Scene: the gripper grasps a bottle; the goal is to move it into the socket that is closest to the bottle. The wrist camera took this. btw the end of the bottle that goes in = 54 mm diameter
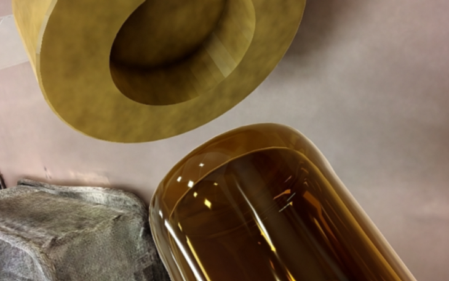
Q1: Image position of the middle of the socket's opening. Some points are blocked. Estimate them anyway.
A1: (186, 49)
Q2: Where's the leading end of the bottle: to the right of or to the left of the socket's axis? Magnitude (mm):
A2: 11.0 mm left
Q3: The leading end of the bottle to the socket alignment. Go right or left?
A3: Right
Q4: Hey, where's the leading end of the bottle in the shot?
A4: (226, 178)
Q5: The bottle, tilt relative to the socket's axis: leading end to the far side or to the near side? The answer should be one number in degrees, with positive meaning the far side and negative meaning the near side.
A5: 4.8
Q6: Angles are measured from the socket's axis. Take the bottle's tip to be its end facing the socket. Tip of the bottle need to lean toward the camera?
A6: Yes
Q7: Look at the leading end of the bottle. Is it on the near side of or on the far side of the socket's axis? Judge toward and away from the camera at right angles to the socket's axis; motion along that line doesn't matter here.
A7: Far side
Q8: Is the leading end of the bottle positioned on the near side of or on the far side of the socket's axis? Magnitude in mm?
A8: 3.1 mm to the far side
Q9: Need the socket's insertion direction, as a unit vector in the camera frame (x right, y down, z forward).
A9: [-0.47, -0.75, 0.47]
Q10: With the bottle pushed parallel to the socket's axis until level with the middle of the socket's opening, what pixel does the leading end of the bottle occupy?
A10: (163, 71)
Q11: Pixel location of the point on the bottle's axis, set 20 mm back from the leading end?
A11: (258, 233)
